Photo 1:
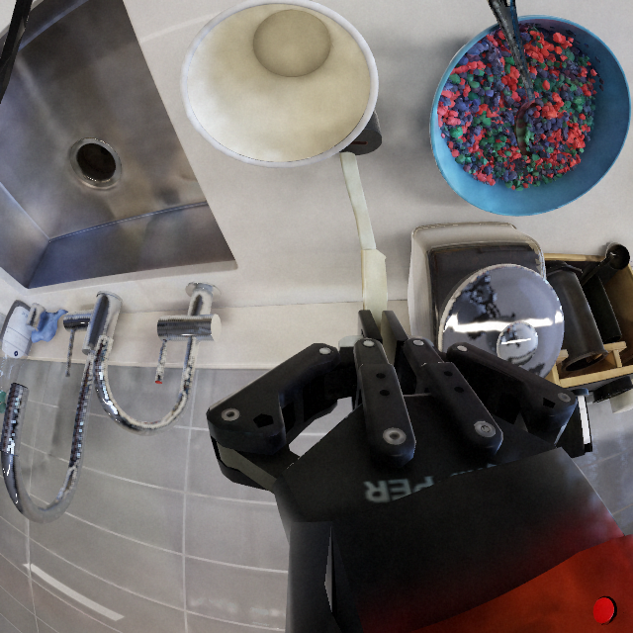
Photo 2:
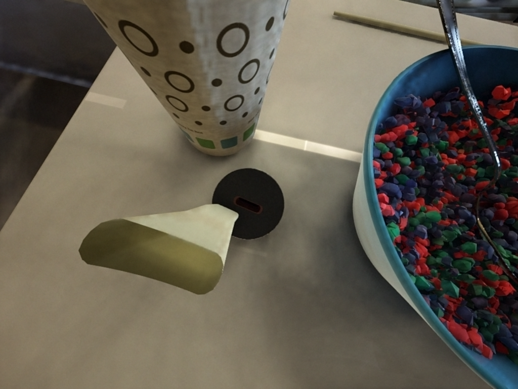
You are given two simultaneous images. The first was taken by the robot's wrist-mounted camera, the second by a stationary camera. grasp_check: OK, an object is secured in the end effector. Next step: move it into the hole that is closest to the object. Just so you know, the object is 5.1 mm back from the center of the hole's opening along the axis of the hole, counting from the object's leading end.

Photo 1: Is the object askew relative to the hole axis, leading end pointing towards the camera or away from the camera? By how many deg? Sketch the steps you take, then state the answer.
Leading end at (346, 152)
50 mm back along its center line: (355, 206)
If it were straight, that would be at (354, 213)
The difference has a component of 5.7 px towards the camera
At about 0.56 px/mm, that's 5.7 / 0.56 = 10.2 mm
Its tail end leans asin(10.2 / 50) = 12° that way, so its leading end points away from the camera
So: away, 12°

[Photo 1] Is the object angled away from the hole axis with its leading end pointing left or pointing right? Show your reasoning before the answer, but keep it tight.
Leading end at (346, 152)
50 mm back along its center line: (355, 206)
If it were straight, that would be at (354, 213)
The difference has a component of 2.1 px right
At about 1.5 px/mm, that's 2.1 / 1.5 = 1.4 mm
Its tail end leans asin(1.4 / 50) = 2° that way, so its leading end points left
So: left

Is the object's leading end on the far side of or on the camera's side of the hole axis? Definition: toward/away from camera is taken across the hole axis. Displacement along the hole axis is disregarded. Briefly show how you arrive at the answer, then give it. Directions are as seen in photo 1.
Leading end at (346, 152), hole at (358, 142)
Gap along the axis ≈ 5.1 mm
Pushed straight in, it lands at (345, 147)
Its miss has a component of 2.5 px away from the camera
Scale that way ≈ 0.73 px/mm
Offset = 2.5 / 0.73 = 3.4 mm
So: far side

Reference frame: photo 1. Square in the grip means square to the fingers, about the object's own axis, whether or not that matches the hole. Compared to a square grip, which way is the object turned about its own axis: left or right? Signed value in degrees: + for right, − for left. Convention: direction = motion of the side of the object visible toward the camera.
5
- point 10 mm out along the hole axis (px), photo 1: (359, 153)
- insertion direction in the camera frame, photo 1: [-0.08, -1.00, 0.06]
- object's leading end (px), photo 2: (226, 211)
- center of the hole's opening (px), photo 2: (248, 205)
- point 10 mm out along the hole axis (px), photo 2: (246, 209)
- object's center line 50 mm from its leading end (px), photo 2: (201, 217)
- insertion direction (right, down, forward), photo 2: [0.00, -0.14, 0.99]
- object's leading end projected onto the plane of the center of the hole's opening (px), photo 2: (228, 209)

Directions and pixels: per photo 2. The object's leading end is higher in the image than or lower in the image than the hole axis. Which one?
lower

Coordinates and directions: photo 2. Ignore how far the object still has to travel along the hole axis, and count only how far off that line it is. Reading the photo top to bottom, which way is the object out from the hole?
Toward the bottom
